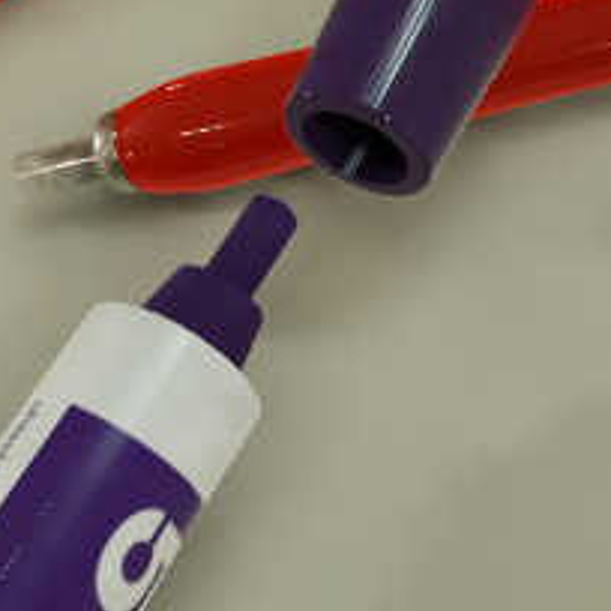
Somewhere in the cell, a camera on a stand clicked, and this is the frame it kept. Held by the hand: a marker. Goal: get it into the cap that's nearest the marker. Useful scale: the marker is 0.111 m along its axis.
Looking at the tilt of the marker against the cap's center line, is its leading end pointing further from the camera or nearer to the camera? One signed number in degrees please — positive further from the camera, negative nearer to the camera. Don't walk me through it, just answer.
4
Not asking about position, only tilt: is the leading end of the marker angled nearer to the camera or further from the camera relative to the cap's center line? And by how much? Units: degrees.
Further, 4°
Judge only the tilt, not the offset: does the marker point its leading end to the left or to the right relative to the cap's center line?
Right
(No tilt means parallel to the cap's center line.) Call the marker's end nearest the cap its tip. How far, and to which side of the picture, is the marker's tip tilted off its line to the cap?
4° to the right
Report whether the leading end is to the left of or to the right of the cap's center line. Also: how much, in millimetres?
Left, 3.6 mm
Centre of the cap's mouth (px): (354, 149)
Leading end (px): (284, 197)
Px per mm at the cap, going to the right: 10.5
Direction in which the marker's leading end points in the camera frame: [0.47, -0.77, 0.43]
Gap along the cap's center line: 7.8 mm
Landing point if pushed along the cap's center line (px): (321, 131)
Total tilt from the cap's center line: 6°
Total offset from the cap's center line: 3.6 mm
